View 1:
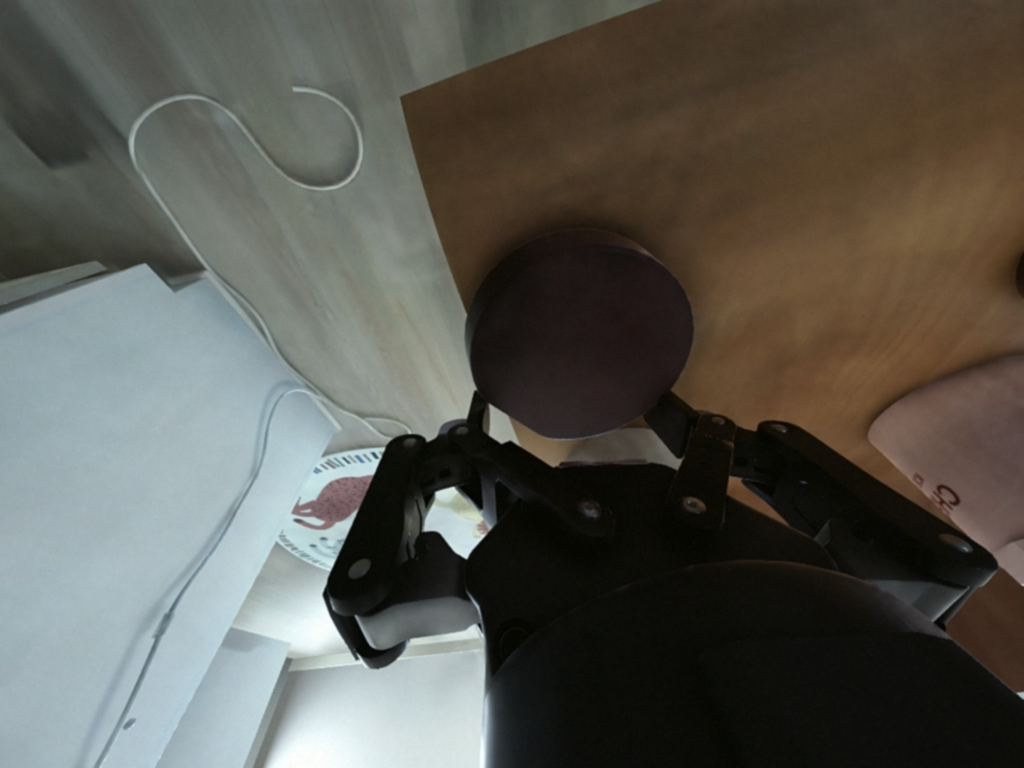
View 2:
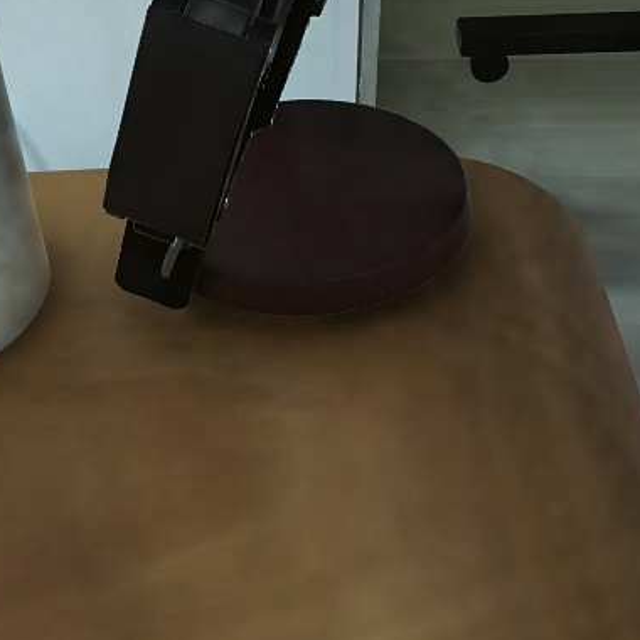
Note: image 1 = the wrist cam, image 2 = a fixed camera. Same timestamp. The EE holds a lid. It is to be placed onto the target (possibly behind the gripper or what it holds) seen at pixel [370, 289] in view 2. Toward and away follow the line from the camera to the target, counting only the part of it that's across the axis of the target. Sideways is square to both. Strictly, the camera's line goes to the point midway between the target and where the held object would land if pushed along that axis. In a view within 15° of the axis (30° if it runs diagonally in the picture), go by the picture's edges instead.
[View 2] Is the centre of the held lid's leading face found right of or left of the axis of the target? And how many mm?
20 mm left
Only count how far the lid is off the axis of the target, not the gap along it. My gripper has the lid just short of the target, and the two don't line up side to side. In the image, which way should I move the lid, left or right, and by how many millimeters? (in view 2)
Right, 20 mm
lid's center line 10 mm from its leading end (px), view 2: (304, 190)
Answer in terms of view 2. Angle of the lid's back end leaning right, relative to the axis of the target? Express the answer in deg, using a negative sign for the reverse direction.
-2
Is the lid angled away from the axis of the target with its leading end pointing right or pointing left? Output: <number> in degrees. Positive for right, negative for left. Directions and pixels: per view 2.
2
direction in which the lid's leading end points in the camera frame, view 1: [-0.05, -0.67, 0.74]
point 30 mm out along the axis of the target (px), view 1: (660, 322)
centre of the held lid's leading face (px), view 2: (305, 216)
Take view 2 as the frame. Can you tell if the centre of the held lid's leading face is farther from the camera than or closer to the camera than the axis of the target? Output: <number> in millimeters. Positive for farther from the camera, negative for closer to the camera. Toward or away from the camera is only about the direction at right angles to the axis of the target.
29
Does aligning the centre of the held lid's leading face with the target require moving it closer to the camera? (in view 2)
yes
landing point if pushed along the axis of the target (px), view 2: (305, 226)
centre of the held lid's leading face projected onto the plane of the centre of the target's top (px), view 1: (565, 341)
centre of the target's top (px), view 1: (629, 289)
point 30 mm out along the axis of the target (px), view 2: (374, 207)
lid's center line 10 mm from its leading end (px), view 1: (571, 358)
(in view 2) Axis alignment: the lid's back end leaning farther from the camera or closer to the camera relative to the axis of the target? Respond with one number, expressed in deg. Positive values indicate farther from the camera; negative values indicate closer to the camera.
0
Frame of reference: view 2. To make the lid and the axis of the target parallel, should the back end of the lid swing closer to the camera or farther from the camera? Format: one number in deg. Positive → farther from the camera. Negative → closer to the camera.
0
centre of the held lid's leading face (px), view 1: (567, 345)
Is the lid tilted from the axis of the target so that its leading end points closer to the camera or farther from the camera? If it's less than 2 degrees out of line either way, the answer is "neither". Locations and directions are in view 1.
neither
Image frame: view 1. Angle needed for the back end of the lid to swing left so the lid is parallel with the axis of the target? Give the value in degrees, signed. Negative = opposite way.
-1
